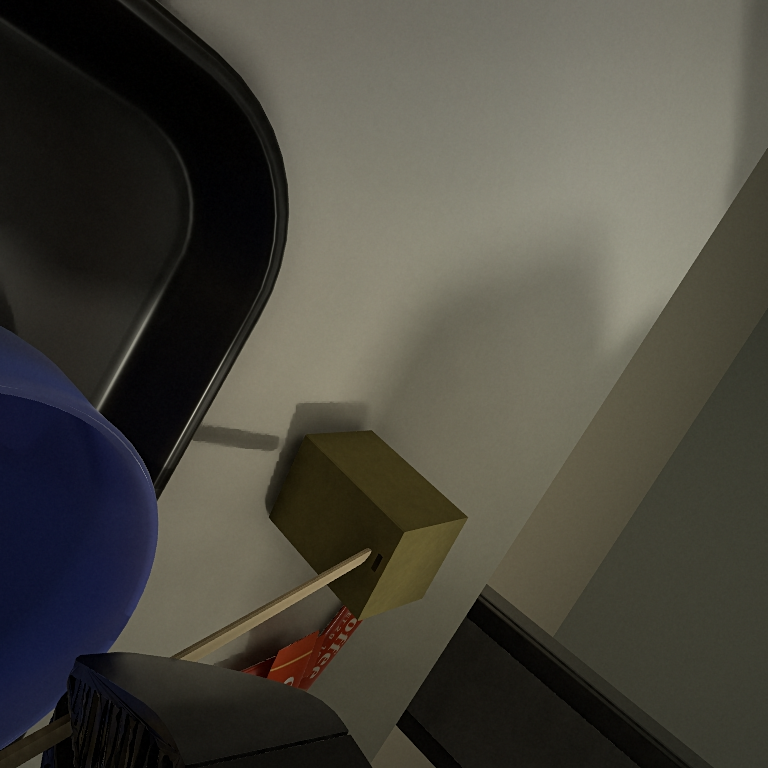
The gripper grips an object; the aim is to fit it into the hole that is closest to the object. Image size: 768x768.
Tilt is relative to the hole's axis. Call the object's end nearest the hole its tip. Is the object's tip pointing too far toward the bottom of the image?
No
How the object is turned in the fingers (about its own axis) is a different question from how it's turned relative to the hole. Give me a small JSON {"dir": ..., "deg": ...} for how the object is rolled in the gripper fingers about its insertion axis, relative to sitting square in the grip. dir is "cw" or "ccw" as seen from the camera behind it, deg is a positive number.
{"dir": "cw", "deg": 9}
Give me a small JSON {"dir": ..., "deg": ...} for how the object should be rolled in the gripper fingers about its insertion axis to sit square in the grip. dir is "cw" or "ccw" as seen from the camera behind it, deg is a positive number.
{"dir": "ccw", "deg": 9}
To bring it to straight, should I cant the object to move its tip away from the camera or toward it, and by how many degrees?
Tip toward the camera, 16°
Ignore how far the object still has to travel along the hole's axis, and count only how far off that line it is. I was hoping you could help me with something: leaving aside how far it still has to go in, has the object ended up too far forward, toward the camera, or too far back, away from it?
back
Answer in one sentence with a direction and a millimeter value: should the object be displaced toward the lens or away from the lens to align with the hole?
It should be displaced 1.0 mm toward the lens.
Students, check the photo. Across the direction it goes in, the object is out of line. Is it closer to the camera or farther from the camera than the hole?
Farther
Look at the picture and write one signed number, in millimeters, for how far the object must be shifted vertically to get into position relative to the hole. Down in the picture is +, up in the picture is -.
+3.4 mm
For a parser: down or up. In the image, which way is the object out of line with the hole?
up
